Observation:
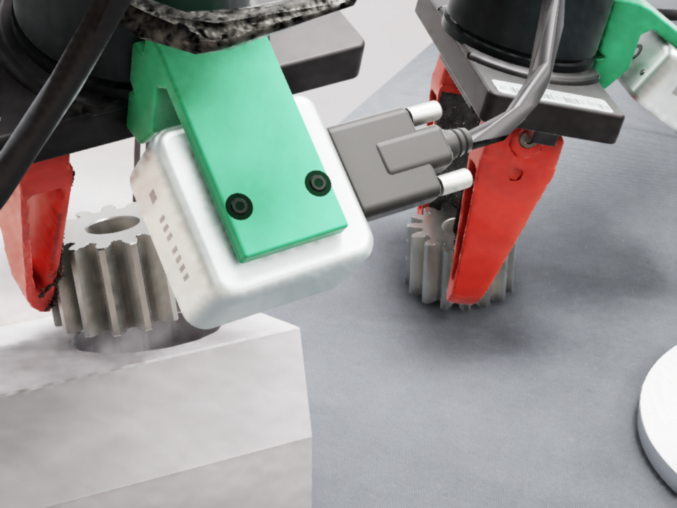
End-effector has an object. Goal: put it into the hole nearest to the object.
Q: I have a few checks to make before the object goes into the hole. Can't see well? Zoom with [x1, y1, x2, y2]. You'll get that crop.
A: [0, 90, 360, 450]
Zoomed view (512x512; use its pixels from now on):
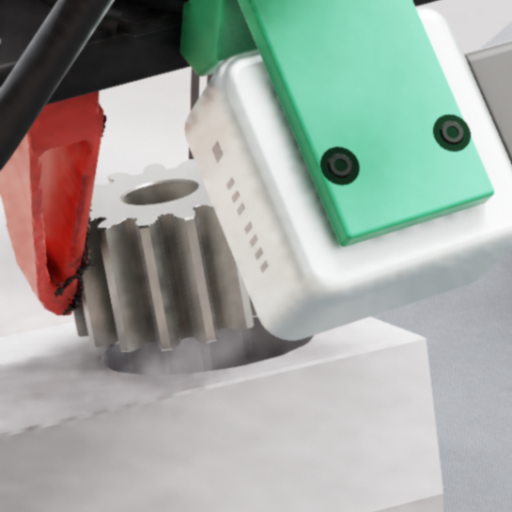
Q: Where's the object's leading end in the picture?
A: [181, 312]
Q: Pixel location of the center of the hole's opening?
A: [208, 344]
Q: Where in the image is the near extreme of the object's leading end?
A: [186, 348]
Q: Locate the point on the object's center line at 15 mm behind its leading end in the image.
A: [168, 241]
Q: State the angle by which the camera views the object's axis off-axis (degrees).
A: 70.7
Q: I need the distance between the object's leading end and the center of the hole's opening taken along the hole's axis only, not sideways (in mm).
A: 5.9
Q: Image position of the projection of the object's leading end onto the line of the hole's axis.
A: [204, 315]
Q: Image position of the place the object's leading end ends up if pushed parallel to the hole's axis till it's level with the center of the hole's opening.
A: [185, 340]
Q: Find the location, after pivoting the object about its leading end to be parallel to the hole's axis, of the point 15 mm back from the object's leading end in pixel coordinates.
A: [171, 239]
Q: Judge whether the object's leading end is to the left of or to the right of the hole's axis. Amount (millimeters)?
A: 4.5 mm left
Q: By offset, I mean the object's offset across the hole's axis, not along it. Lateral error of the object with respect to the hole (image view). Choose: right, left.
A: Left
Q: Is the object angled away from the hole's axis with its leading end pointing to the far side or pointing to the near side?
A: Far side
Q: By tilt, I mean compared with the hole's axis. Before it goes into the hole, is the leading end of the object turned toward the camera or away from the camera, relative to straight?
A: away
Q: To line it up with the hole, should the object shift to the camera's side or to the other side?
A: the camera's side
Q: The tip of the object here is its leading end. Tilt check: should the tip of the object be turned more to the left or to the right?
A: left
